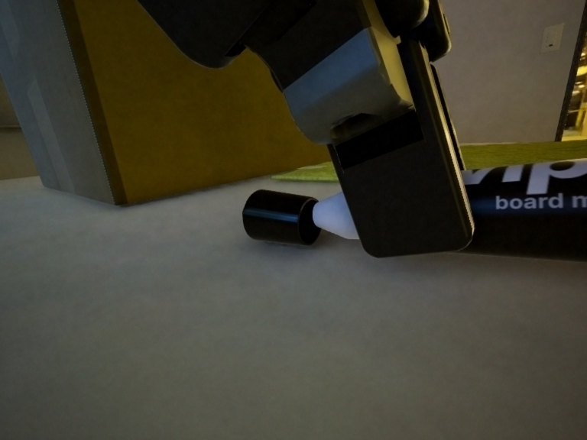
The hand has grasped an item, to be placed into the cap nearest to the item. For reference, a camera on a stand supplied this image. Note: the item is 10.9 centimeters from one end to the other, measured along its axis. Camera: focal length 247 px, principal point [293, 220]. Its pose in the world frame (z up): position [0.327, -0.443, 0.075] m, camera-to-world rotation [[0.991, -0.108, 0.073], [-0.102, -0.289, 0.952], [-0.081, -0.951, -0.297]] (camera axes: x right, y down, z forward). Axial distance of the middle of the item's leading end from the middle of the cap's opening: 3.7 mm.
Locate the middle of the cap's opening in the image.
[311, 221]
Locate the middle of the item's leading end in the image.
[319, 214]
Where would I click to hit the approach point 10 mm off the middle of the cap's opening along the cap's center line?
[338, 225]
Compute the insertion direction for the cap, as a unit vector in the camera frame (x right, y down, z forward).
[-0.81, -0.11, 0.57]
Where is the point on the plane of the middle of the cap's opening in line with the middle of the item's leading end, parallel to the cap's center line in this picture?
[309, 213]
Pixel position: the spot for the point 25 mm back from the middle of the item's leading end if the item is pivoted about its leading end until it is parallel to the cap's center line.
[403, 224]
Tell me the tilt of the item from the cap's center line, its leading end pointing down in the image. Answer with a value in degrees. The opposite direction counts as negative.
6
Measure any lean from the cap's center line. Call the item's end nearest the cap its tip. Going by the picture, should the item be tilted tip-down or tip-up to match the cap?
tip-up
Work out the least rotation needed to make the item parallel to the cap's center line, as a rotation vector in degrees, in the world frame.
[5, 5, 1]
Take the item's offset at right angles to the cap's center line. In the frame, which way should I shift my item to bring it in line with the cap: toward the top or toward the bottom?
bottom
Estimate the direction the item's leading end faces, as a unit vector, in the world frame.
[-0.73, 0.67, -0.12]
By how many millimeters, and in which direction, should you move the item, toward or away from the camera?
1.7 mm away from the camera
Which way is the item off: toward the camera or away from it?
Toward the camera, 1.7 mm.
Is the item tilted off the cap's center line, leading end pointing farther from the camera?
Yes
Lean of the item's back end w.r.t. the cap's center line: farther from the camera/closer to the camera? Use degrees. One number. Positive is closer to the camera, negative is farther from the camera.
3
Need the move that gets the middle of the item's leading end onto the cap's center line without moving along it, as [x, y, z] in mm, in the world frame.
[0.4, 0.5, -3.1]
